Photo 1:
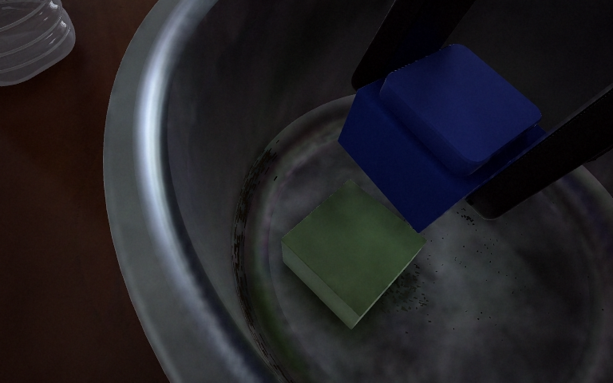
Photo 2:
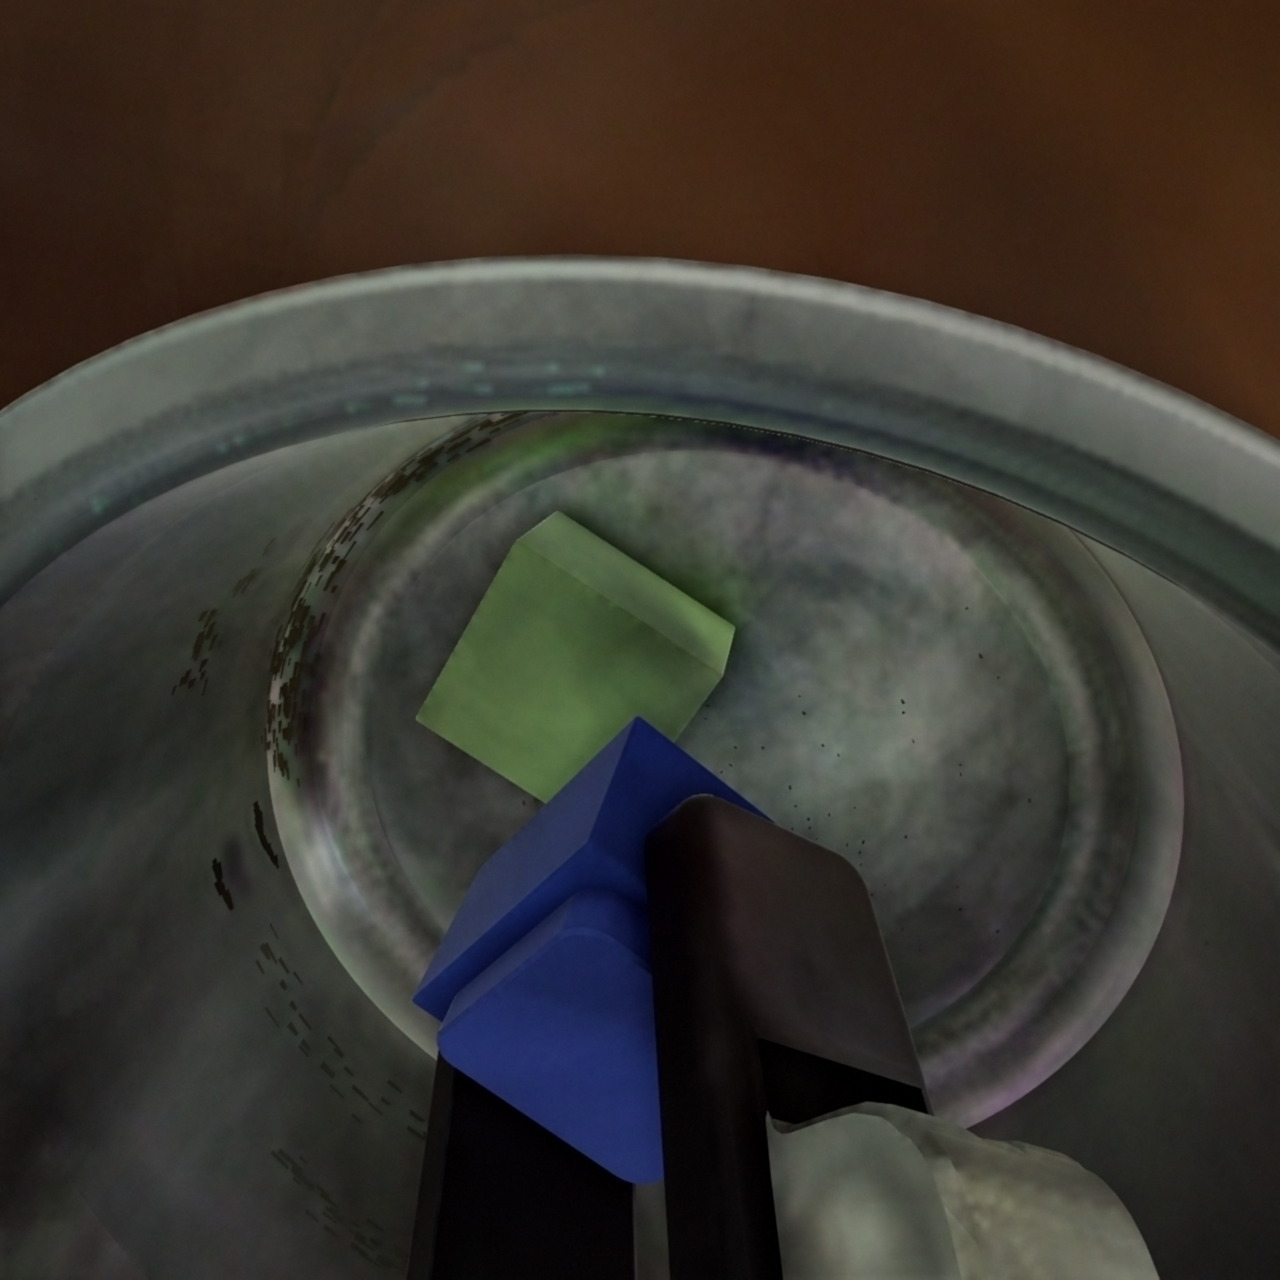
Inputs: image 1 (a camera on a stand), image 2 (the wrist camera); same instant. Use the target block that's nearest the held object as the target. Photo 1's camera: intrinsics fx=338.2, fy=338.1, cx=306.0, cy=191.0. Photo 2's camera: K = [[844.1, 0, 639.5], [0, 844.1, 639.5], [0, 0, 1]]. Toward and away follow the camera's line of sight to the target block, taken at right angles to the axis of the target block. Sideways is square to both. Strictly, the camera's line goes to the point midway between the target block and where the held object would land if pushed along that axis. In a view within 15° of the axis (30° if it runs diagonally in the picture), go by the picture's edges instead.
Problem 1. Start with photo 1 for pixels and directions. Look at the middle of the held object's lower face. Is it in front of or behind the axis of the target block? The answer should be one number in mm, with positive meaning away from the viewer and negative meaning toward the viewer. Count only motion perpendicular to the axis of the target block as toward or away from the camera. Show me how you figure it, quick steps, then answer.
Photo 1: leading end at (416, 158), target block at (354, 239)
Photo 2: leading end at (662, 879), target block at (560, 699)
Let g be the gap along the axis, d the offset away from photo 1's camera, and s the offset to the right in photo 1
s ≈ 6.9 mm
In photo 1 it looks 26.3 mm out along the axis: 0.44 g + 0.89 d - 0.07 s = 26.3
In photo 2 it looks 10.9 mm out along the axis: 0.49 g - 0.28 d + 0.83 s = 10.9
Solving: g = 21.6 mm, d = 19.4 mm
Answer: 19.4
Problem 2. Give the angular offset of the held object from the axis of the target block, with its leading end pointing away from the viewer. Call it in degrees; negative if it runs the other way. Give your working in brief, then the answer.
Leading end at (416, 158)
20 mm back along its center line: (456, 108)
If it were straight, that would be at (444, 102)
The difference has a component of 0.4 px toward the viewer
At about 3.02 px/mm, that's 0.4 / 3.02 = 0.1 mm
Its rear end leans asin(0.1 / 20) = 0° that way
Answer: 0
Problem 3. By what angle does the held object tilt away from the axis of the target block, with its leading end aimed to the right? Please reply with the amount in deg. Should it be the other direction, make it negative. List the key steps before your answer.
Leading end at (416, 158)
20 mm back along its center line: (456, 108)
If it were straight, that would be at (444, 102)
The difference has a component of 13.5 px to the right
At about 4.72 px/mm, that's 13.5 / 4.72 = 2.9 mm
Its rear end leans asin(2.9 / 20) = 8° that way, so its leading end points to the left
Answer: -8
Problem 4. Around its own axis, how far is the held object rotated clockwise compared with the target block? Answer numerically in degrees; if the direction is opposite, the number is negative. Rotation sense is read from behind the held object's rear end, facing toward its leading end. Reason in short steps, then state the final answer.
Across its leading end, its midline runs from (378, 118) to (458, 202)
Matched to the target block, that would run from (373, 122) to (463, 198)
So it's rolled about 8° clockwise
Answer: 8
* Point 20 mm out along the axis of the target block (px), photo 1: (366, 206)
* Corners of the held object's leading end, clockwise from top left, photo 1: (336, 141), (415, 99), (494, 175), (417, 234)
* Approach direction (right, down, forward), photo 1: [-0.03, 0.54, 0.84]
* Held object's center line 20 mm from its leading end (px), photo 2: (621, 1035)
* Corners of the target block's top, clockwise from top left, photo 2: (514, 538), (725, 675), (601, 841), (411, 720)
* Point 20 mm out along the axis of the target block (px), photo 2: (513, 773)
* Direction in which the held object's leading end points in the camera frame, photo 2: [0.22, -0.48, 0.85]
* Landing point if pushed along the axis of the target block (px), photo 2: (687, 782)
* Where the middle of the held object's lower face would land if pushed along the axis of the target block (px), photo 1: (396, 199)
